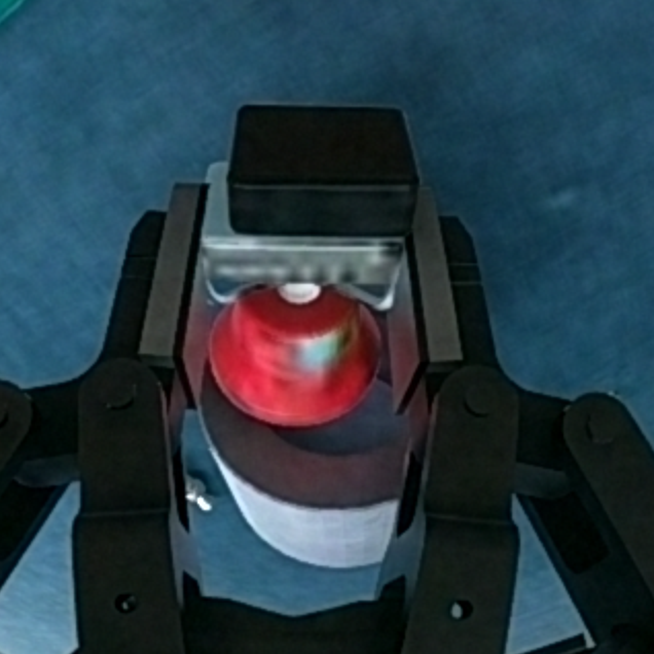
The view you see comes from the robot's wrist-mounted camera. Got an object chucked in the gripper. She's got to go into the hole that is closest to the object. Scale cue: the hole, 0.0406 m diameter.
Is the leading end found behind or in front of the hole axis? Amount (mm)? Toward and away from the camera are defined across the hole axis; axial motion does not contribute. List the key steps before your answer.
Leading end at [295, 356], hole at [339, 378]
Gap along the axis ≈ 2.2 mm
Pushed straight in, it lands at [295, 361]
Its miss has a component of 22.5 px away from the viewer
Scale that way ≈ 3.48 px/mm
Offset = 22.5 / 3.48 = 6.5 mm
=> behind, 6.5 mm
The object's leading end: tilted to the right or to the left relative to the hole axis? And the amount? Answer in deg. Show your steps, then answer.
Leading end at [295, 356]
50 mm back along its center line: [303, 202]
If it were straight, that would be at [269, 203]
The difference has a component of 33.2 px to the right
At about 5.57 px/mm, that's 33.2 / 5.57 = 6.0 mm
Its tail end leans asin(6.0 / 50) = 7° that way, so its leading end points to the left
=> left, 7°
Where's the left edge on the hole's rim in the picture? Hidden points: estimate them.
[253, 388]
